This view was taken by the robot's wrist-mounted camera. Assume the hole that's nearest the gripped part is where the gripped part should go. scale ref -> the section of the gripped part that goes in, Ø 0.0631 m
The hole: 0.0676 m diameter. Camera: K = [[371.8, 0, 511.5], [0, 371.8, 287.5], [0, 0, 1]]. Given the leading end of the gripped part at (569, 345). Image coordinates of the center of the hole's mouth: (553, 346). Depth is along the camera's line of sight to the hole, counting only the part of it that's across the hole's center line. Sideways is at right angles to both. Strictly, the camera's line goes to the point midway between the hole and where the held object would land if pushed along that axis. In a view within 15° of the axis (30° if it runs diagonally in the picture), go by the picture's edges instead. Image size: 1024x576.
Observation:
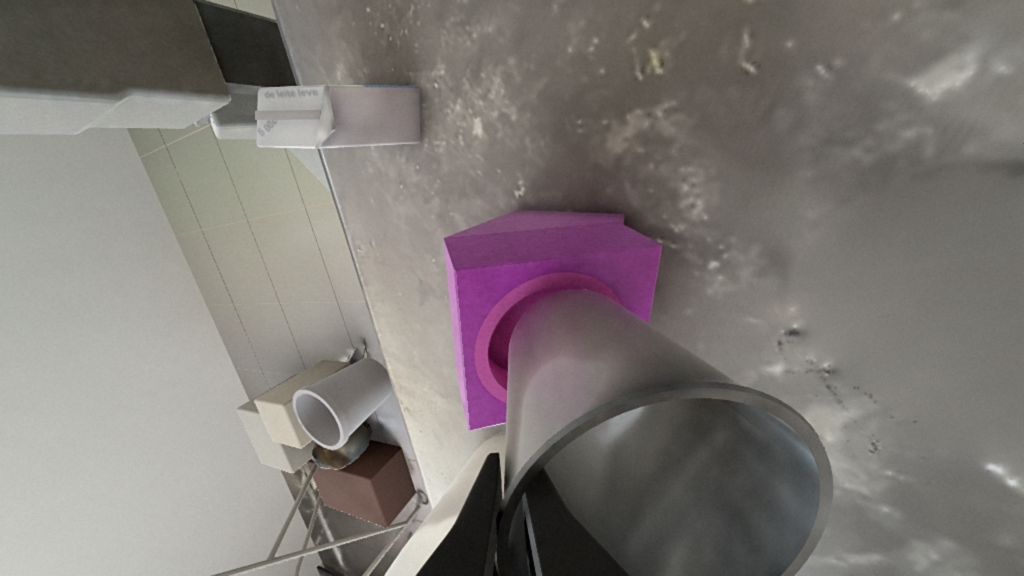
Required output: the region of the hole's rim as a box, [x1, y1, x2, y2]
[487, 285, 613, 398]

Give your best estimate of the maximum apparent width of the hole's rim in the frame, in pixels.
133 px

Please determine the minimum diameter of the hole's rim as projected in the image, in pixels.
104 px

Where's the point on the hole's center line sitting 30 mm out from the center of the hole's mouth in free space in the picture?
(577, 383)

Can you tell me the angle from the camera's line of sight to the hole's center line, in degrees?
40°

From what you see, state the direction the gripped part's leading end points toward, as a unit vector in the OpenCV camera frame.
[-0.09, -0.31, 0.95]

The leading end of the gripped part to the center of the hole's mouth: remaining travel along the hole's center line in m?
0.0096 m

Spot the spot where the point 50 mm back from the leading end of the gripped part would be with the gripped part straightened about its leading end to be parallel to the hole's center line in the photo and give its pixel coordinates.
(624, 421)

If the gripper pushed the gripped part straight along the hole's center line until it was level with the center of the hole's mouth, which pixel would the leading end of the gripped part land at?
(562, 334)

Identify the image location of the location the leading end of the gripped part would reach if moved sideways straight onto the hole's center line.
(560, 356)

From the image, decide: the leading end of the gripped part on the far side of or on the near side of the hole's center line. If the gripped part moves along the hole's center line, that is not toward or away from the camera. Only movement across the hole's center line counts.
near side

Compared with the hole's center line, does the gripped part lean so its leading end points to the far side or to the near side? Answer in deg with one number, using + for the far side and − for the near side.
12

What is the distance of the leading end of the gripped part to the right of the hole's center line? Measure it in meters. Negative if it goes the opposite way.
0.0070

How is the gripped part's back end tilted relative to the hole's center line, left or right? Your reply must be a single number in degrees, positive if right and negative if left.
-5

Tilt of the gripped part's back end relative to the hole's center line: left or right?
left
